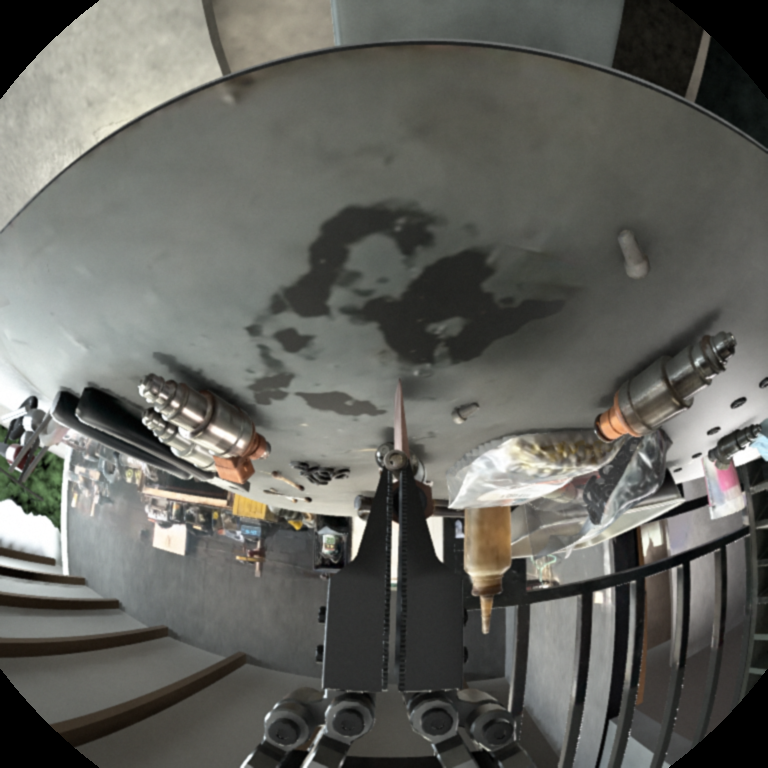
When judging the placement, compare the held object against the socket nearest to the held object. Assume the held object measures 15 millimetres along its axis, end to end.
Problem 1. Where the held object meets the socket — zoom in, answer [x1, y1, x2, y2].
[320, 400, 470, 550]
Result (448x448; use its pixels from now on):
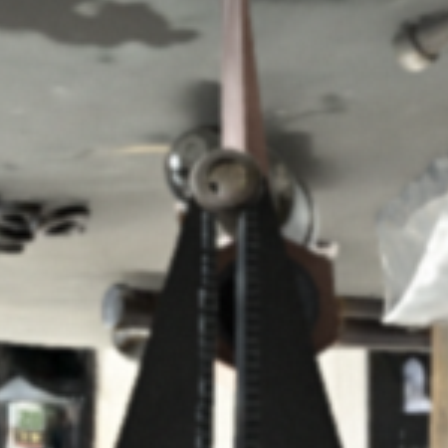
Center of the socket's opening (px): (264, 304)
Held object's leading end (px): (239, 225)
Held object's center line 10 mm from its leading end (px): (231, 195)
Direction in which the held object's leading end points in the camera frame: [0.12, 0.53, 0.84]
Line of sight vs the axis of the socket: 12 degrees
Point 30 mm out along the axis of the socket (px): (330, 245)
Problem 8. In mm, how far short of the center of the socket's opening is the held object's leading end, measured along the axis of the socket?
Hard to tell from nearly end-on: roughly 0 to 7 mm. A look from the side would settle it.
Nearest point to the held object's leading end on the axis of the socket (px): (266, 302)
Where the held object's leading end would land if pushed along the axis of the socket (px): (237, 228)
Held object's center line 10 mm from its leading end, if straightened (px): (253, 201)
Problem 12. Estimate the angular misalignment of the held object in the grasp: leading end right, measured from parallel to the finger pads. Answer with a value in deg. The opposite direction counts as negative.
8
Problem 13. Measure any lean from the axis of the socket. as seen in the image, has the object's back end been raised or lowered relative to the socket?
it's been raised.
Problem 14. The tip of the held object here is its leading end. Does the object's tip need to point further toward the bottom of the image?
No
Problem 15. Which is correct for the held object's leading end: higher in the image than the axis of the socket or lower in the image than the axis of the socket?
Higher
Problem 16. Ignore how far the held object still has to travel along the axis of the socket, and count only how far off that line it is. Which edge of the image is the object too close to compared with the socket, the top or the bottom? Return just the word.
top
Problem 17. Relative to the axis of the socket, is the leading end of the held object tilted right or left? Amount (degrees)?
12 degrees right
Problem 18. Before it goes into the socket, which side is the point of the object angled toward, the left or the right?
It's angled toward the right.
